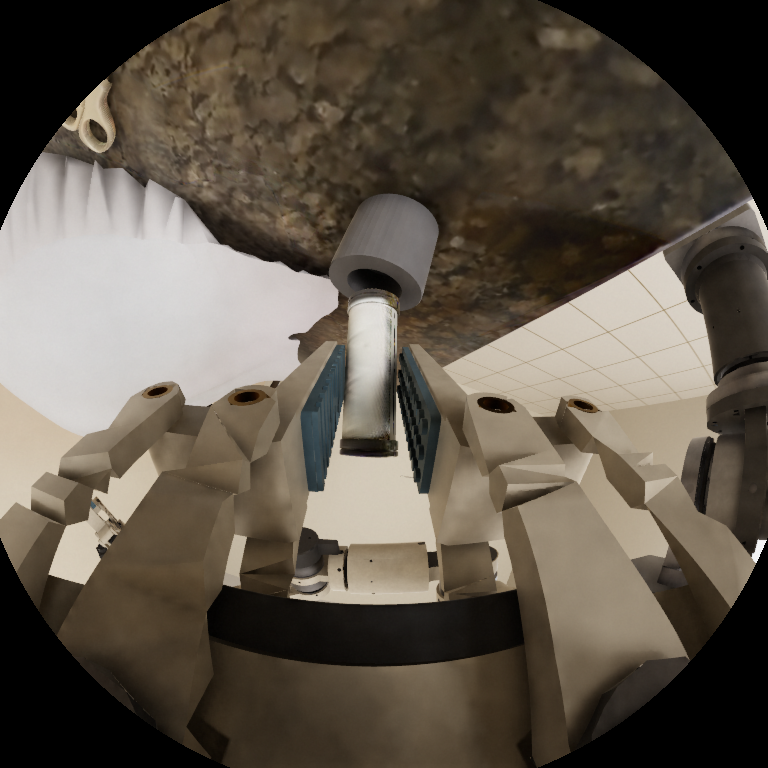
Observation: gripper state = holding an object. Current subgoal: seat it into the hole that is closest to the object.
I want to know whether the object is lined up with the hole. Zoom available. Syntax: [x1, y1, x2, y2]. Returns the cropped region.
[230, 220, 540, 530]
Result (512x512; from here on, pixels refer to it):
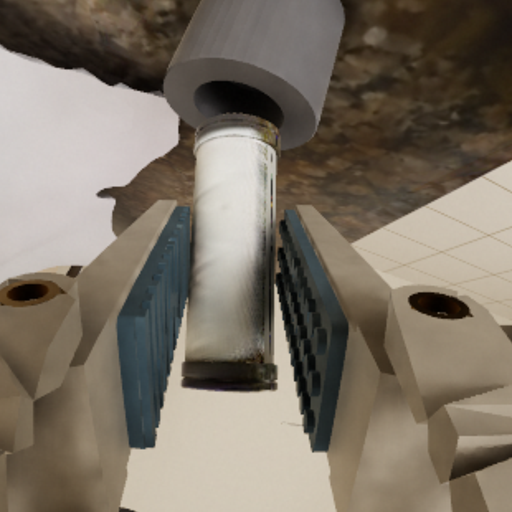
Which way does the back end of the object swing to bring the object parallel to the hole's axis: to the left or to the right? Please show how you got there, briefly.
Leading end at (238, 134)
50 mm back along its center line: (231, 349)
If it were straight, that would be at (171, 339)
The difference has a component of 58.7 px to the right
At about 4.77 px/mm, that's 58.7 / 4.77 = 12.3 mm
Its back end leans asin(12.3 / 50) = 14° that way, so its leading end points to the left
Answer: Left
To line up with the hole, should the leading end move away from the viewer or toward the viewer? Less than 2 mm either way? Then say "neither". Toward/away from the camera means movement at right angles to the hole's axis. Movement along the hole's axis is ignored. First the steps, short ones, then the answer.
Leading end at (238, 134), hole at (238, 109)
Gap along the axis ≈ 7.1 mm
Pushed straight in, it lands at (246, 110)
Its miss has a component of 1.7 px toward the viewer
Scale that way ≈ 2.1 px/mm
Offset = 1.7 / 2.1 = 0.8 mm
Answer: neither
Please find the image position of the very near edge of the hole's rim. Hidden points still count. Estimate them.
(246, 84)
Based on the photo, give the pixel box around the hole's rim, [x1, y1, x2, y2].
[193, 80, 284, 135]
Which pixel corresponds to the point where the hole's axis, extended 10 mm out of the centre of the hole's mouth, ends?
(226, 143)
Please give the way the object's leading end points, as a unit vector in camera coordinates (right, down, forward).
[0.02, -0.97, 0.23]
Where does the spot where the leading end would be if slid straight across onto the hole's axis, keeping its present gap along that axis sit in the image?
(229, 133)
